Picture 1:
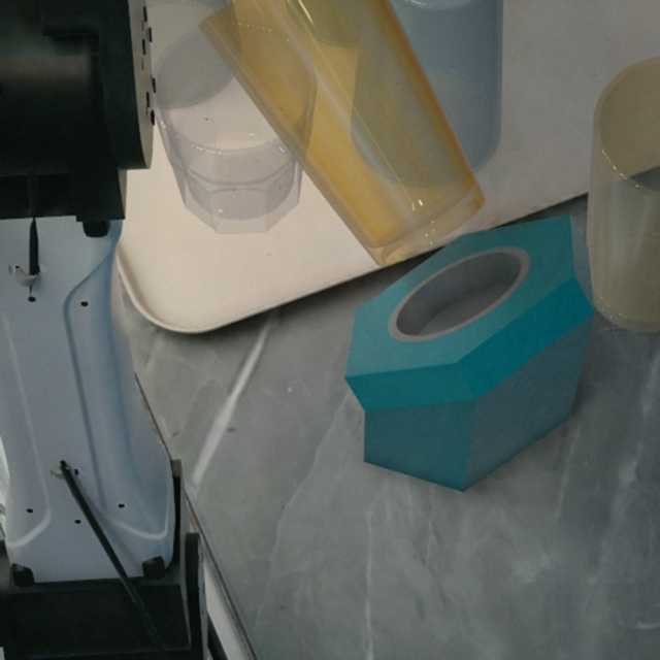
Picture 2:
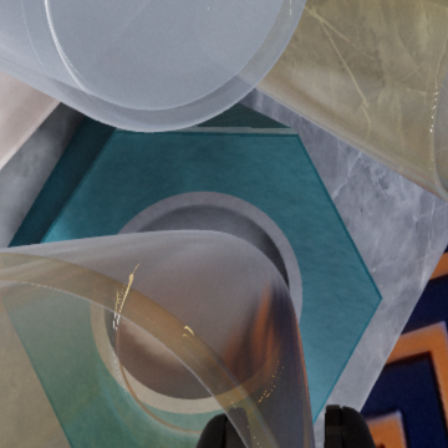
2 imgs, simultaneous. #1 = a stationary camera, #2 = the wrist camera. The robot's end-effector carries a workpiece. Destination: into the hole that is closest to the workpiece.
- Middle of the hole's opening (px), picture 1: [458, 293]
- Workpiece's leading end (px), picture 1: [432, 234]
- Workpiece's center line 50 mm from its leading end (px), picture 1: [376, 143]
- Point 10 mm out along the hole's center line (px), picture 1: [448, 276]
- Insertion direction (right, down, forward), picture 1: [0.48, 0.80, 0.37]
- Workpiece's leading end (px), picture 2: [203, 331]
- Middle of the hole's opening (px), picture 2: [198, 300]
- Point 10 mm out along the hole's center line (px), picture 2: [197, 310]
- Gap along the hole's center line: 33 mm
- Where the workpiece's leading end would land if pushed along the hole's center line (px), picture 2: [206, 293]
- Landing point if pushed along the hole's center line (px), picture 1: [464, 290]

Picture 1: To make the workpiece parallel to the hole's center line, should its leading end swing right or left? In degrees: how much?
Left, 2.3 degrees

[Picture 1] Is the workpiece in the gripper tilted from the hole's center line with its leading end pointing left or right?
Right

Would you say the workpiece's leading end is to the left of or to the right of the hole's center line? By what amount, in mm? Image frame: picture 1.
Right, 3 mm

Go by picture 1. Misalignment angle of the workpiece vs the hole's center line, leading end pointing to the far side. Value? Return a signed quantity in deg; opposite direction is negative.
-12.5

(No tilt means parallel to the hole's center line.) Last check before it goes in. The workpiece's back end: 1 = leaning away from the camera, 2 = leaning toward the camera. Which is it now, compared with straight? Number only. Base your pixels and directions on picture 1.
1

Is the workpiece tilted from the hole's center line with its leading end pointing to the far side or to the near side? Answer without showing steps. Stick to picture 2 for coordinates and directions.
Far side

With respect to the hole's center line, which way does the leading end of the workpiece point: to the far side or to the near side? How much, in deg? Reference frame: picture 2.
Far side, 7.1 degrees
